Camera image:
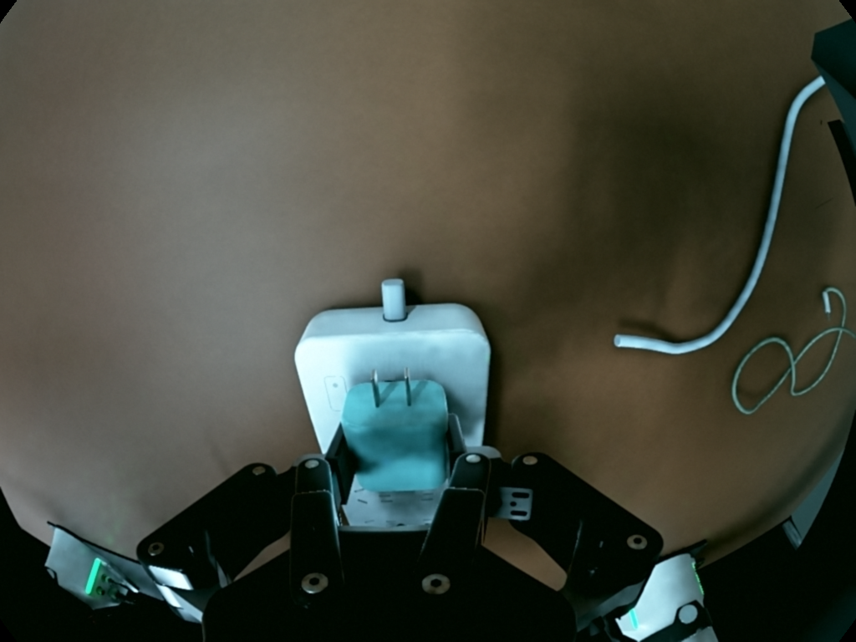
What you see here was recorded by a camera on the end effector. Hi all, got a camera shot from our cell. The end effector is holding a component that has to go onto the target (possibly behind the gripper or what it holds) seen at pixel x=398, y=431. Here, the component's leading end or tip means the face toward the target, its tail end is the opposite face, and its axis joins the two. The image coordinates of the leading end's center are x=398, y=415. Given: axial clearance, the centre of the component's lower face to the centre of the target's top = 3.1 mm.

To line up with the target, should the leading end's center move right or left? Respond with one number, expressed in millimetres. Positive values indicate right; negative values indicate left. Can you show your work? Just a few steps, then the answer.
Leading end at x=398, y=415, target at x=398, y=431
Gap along the axis ≈ 3.1 mm
Pushed straight on, it lands at x=398, y=411
Its miss has a component of 0.3 px left
Scale that way ≈ 2.04 px/mm
Offset = 0.3 / 2.04 = 0.1 mm
Final answer: 0.1

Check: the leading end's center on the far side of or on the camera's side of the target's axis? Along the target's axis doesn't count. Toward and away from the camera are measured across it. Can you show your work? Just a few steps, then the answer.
Leading end at x=398, y=415, target at x=398, y=431
Gap along the axis ≈ 3.1 mm
Pushed straight on, it lands at x=398, y=411
Its miss has a component of 20.2 px towards the camera
Scale that way ≈ 1.46 px/mm
Offset = 20.2 / 1.46 = 13.8 mm
Final answer: Camera's side

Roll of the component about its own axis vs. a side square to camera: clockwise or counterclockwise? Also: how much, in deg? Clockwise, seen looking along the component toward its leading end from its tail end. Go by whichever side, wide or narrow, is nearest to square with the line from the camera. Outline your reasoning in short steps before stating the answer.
Across its leading end, its midline runs from x=362, y=417 to x=435, y=413
Square to the camera, that would run from x=361, y=414 to x=435, y=416
So it's rolled about 6° counterclockwise
Final answer: 6 degrees counterclockwise

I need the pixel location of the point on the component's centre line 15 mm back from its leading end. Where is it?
x=398, y=438

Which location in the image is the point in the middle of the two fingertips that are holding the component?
x=399, y=435

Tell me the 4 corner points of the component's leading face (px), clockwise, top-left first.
x=355, y=381, x=434, y=377, x=436, y=443, x=368, y=446

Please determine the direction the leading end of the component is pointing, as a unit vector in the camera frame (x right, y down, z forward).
[-0.05, -0.47, 0.88]

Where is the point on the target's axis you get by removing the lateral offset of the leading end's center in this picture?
x=398, y=435

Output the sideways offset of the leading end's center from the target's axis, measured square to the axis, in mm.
13.9
